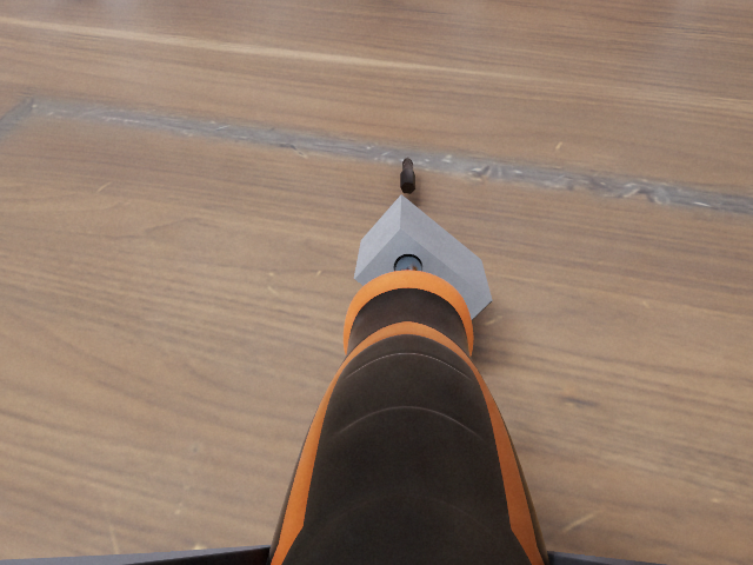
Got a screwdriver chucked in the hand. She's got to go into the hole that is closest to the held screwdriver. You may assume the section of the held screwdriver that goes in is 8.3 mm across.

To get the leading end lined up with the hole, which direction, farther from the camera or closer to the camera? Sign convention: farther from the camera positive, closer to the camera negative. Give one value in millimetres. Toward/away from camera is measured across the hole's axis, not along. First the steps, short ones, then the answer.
Leading end at (408, 268), hole at (408, 267)
Gap along the axis ≈ 1.1 mm
Pushed straight in, it lands at (408, 266)
Its miss has a component of 0.5 px closer to the camera
Scale that way ≈ 2.76 px/mm
Offset = 0.5 / 2.76 = 0.2 mm
=> 0.2
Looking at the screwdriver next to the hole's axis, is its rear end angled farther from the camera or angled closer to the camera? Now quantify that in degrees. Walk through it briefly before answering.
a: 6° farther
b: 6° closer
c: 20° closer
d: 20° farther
If it were straight, the screwdriver would be seen about 24° from end-on
It's seen about 18° from end-on
Its rear end leans 24 - 18 = 6° closer to the camera, so its leading end points farther from the camera
=> b
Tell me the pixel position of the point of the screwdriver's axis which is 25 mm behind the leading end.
(408, 295)
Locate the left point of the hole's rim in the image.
(393, 267)
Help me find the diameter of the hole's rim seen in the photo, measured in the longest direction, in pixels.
29
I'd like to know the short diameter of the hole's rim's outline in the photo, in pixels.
27
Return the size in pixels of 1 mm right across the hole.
3.0
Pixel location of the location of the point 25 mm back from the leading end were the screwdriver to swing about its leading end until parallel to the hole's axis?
(408, 302)
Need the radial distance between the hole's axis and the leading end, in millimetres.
0.2
